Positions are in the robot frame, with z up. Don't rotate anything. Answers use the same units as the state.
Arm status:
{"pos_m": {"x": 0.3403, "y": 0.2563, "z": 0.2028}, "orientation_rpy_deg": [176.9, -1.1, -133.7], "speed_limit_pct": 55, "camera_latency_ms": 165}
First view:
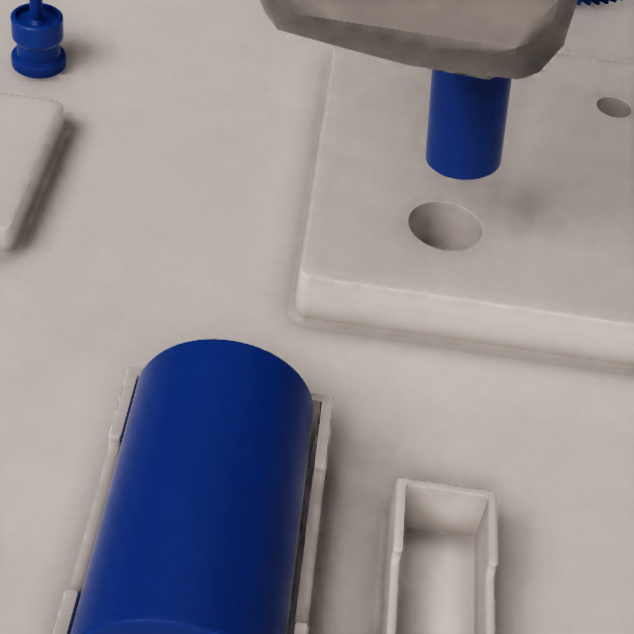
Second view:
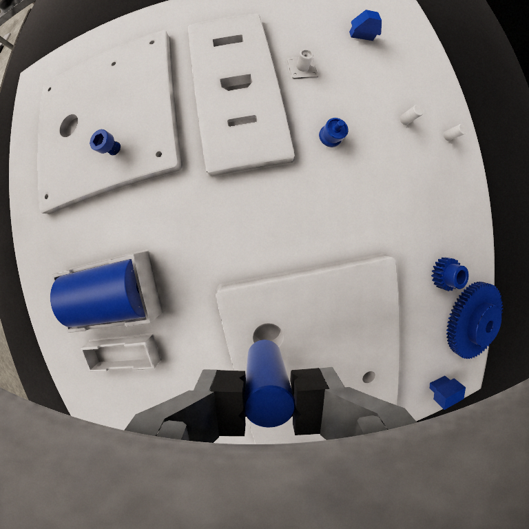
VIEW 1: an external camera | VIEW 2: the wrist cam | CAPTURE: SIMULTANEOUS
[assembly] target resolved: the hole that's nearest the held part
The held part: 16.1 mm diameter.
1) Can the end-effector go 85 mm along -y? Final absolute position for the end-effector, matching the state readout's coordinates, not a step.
{"x": 0.3403, "y": 0.1713, "z": 0.2028}
